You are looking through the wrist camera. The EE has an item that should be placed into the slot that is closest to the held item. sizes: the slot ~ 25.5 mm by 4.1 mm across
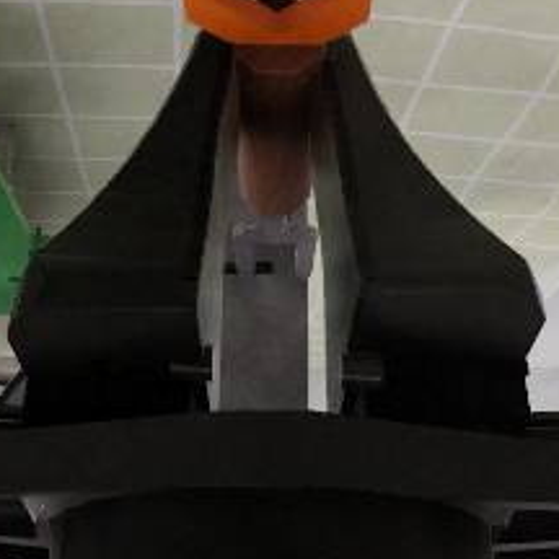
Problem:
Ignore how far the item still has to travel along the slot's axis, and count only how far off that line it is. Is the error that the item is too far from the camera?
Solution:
No

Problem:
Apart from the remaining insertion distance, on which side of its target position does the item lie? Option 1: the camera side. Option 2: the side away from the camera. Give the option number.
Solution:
1

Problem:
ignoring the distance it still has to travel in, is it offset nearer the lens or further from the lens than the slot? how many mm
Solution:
nearer the lens, 5.5 mm

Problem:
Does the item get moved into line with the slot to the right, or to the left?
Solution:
left

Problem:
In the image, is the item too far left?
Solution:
No

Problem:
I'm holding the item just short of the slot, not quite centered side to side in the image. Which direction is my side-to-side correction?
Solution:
Leftward.
